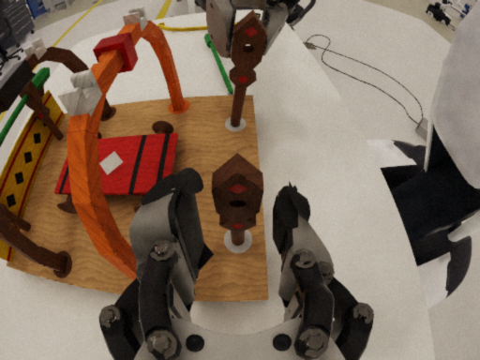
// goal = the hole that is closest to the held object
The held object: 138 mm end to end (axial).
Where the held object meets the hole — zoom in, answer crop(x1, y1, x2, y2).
crop(180, 50, 280, 150)
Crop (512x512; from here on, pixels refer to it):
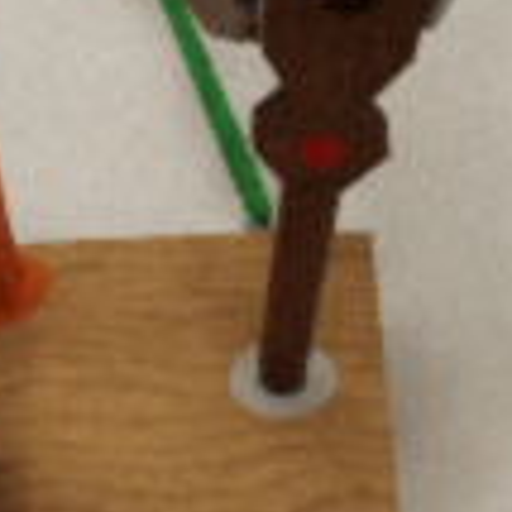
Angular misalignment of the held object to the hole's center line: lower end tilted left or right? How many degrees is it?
Left, 6°
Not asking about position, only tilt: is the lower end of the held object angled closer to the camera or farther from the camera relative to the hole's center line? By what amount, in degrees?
Farther, 10°
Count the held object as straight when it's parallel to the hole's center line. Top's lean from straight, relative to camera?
10° toward the camera.
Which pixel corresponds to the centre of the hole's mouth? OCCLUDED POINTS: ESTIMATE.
(282, 377)
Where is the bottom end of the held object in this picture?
(281, 372)
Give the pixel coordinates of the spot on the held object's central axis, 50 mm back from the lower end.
(305, 223)
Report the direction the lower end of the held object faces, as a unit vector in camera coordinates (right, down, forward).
[-0.11, 0.35, 0.93]
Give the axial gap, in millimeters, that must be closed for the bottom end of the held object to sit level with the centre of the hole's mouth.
2 mm
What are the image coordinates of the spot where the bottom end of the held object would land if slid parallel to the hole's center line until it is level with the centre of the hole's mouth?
(281, 378)
